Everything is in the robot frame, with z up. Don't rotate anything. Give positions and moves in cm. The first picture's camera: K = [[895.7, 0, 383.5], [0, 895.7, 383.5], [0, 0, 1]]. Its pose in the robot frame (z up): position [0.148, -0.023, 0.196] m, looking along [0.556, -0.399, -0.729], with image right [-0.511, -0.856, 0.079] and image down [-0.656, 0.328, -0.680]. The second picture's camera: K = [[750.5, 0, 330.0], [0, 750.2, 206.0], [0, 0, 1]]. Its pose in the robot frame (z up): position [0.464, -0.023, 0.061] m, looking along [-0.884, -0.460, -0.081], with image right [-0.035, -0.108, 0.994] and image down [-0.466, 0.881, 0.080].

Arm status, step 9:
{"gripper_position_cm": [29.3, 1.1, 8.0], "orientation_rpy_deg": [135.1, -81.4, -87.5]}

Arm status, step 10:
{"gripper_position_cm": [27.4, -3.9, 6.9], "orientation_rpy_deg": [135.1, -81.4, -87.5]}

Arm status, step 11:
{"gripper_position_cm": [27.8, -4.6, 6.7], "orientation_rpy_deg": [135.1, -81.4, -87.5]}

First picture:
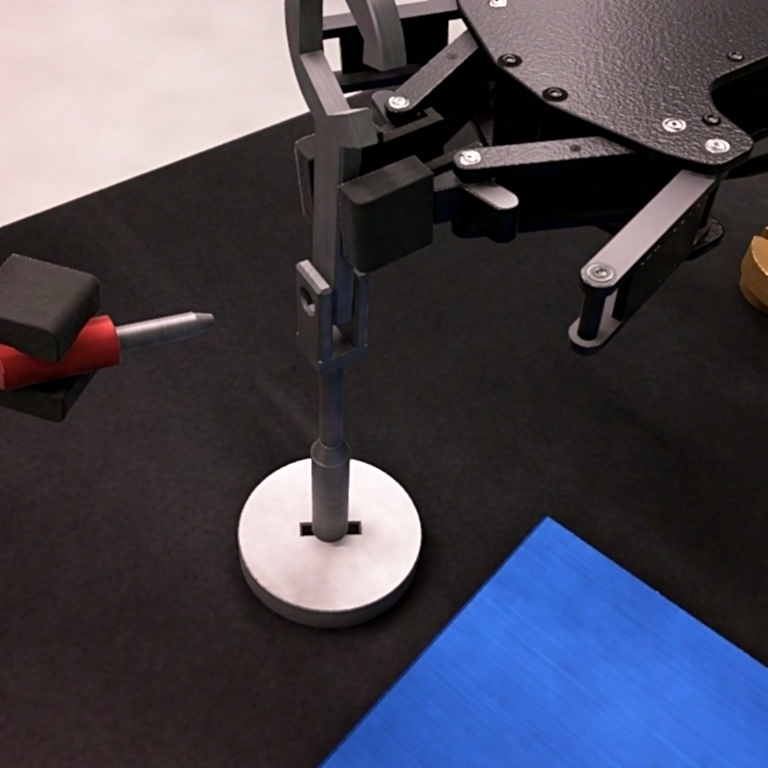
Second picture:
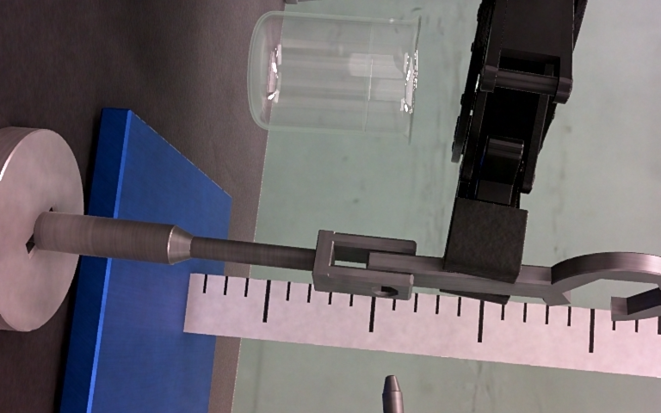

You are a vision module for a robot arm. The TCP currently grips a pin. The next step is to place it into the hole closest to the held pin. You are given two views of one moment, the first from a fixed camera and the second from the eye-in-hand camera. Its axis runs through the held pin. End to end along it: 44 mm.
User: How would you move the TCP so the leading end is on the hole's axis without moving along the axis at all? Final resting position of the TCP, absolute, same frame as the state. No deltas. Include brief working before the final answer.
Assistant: Now at [27.8, -4.6, 6.7]
Move by [0.0, 0.0, -0.4]
x: 27.8 + 0.0 = 27.8
y: -4.6 + 0.0 = -4.6
z: 6.7 - 0.4 = 6.3
So: [27.8, -4.6, 6.3]
